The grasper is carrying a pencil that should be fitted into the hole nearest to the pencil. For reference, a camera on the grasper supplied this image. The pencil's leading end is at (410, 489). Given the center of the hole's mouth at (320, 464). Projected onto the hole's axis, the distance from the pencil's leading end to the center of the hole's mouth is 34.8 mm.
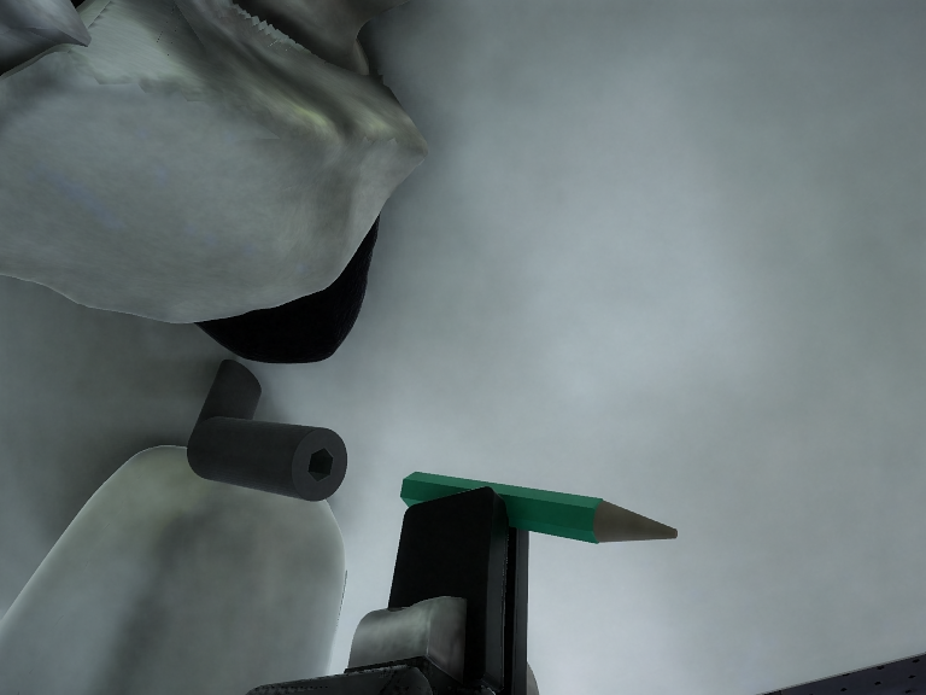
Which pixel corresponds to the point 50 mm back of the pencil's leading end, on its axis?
(612, 523)
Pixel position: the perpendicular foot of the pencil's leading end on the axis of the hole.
(418, 480)
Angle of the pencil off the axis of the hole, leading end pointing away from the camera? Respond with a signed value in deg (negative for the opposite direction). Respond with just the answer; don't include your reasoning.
0
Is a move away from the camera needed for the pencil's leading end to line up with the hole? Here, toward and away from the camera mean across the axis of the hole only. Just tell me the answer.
Yes
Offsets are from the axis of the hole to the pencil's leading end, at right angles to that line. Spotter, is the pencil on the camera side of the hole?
Yes
